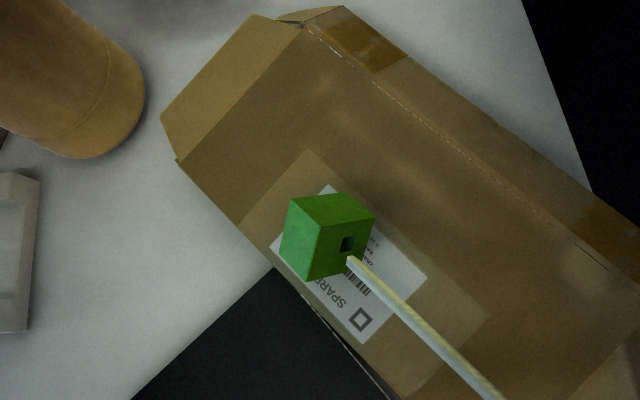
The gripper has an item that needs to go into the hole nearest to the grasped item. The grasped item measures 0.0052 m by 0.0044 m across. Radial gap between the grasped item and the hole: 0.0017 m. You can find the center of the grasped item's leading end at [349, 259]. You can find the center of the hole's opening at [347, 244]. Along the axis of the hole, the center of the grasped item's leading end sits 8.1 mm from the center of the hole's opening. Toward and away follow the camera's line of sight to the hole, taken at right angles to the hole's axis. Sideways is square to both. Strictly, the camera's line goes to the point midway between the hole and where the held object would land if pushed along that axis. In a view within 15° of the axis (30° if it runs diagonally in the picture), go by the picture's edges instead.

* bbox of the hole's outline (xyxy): [338, 235, 356, 253]
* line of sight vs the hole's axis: 54°
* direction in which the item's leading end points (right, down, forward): [-0.50, -0.43, 0.75]
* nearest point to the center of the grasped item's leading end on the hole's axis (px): [358, 253]
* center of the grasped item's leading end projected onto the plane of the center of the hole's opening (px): [338, 249]
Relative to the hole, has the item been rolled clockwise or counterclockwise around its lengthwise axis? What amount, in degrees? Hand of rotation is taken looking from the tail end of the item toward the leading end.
Unclear from this view: probably between 28° clockwise and 8° counterclockwise. A closer look or another angle would help.
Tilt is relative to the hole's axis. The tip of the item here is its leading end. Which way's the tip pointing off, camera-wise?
Away from the camera.
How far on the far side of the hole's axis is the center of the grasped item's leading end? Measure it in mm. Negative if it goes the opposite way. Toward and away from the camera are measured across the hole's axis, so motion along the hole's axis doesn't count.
-2.1
